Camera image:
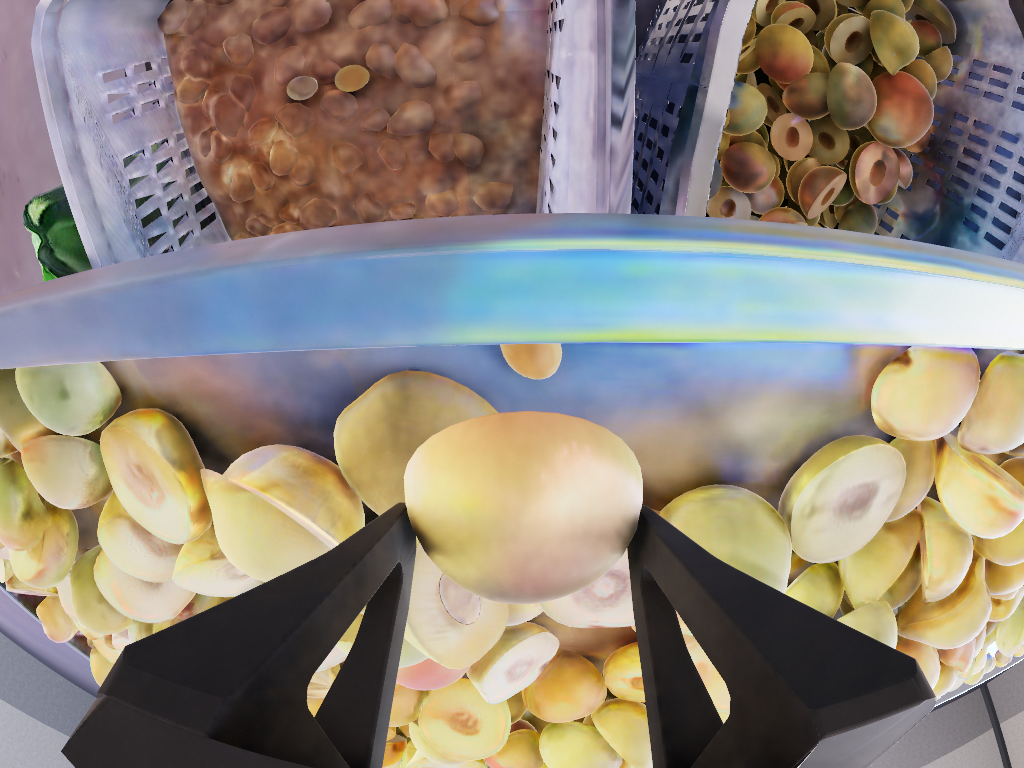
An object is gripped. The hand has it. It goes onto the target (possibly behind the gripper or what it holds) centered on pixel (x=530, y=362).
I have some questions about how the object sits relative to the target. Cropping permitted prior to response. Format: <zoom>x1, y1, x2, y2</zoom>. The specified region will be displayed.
<zoom>340, 340, 750, 750</zoom>
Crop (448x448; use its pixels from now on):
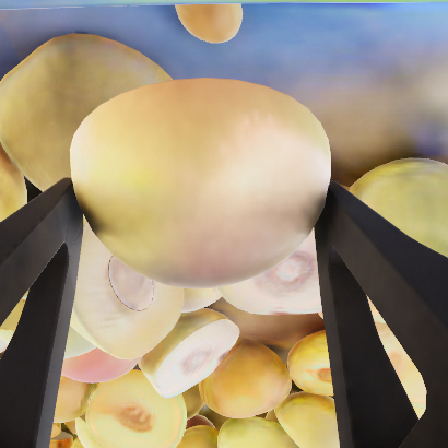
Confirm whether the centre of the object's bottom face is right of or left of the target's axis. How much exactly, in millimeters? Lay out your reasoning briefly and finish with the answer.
Leading end at (201, 166), target at (208, 24)
Gap along the axis ≈ 46.4 mm
Pushed straight on, it lands at (201, 35)
Its miss has a component of 7.1 px left
Scale that way ≈ 3.62 px/mm
Offset = 7.1 / 3.62 = 2.0 mm
Answer: 2.0 mm left
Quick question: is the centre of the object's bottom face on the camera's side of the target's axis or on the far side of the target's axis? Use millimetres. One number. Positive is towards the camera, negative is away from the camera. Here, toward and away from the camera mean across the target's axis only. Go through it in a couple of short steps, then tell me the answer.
Leading end at (201, 166), target at (208, 24)
Gap along the axis ≈ 46.4 mm
Pushed straight on, it lands at (201, 35)
Its miss has a component of 11.2 px away from the camera
Scale that way ≈ 2.91 px/mm
Offset = 11.2 / 2.91 = 3.8 mm
Answer: -3.8
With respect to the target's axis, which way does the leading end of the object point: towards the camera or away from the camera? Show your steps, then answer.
Leading end at (201, 166)
20 mm back along its center line: (201, 250)
If it were straight, that would be at (201, 246)
The difference has a component of 4.3 px away from the camera
At about 2.58 px/mm, that's 4.3 / 2.58 = 1.7 mm
Its rear end leans asin(1.7 / 20) = 5° that way, so its leading end points towards the camera
Answer: towards
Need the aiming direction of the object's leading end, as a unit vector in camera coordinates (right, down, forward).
[0.02, -0.68, 0.73]
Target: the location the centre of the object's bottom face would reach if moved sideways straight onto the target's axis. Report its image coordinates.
(211, 154)
